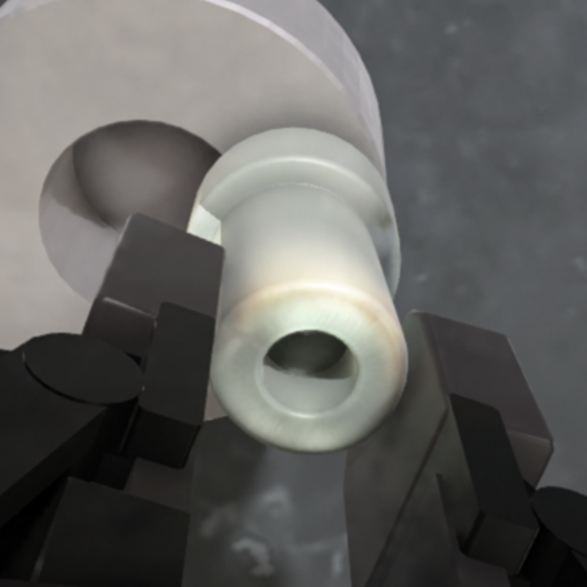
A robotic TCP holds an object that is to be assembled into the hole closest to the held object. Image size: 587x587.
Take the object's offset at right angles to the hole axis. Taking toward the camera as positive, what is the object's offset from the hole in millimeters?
4.3 mm

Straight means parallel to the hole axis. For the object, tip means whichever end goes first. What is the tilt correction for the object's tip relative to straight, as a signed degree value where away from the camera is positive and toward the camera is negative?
-6°
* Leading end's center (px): [293, 226]
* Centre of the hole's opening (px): [144, 222]
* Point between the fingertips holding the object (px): [285, 342]
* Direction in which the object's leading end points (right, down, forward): [-0.05, -0.24, 0.97]
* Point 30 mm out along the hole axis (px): [83, 395]
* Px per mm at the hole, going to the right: 10.0
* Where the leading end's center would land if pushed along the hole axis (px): [294, 213]
